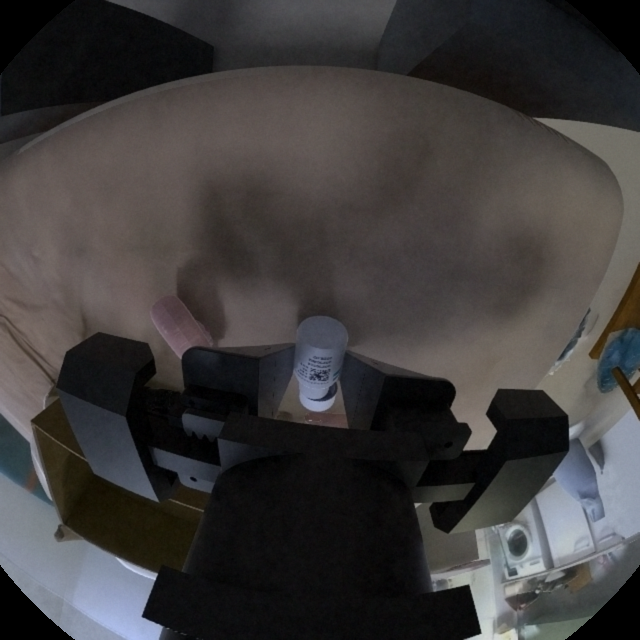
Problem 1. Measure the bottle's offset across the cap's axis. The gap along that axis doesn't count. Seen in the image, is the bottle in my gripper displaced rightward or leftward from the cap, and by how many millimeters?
Leftward, 3.0 mm
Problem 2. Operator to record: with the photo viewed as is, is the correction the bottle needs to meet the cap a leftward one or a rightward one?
Rightward
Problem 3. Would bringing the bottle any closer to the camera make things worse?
Yes
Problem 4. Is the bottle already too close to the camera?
Yes
